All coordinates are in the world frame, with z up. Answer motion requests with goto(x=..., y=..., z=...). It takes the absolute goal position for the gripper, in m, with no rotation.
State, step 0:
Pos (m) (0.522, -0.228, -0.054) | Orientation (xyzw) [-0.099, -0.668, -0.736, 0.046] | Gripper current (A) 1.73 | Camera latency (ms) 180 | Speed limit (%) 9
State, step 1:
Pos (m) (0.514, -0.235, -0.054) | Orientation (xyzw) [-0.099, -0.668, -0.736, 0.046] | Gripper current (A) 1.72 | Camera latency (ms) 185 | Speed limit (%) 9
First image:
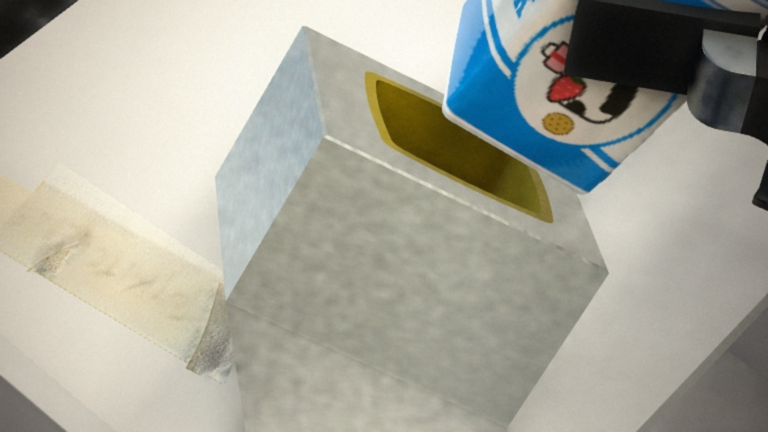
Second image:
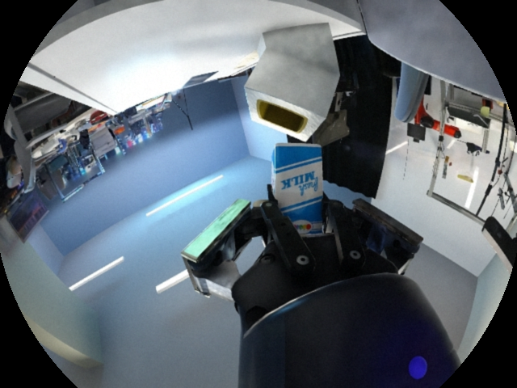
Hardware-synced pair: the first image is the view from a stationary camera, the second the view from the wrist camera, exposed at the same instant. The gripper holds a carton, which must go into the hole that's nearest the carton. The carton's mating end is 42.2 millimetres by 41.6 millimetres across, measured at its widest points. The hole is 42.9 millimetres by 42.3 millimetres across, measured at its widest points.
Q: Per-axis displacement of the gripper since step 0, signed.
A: (-0.008, -0.007, 0.000)
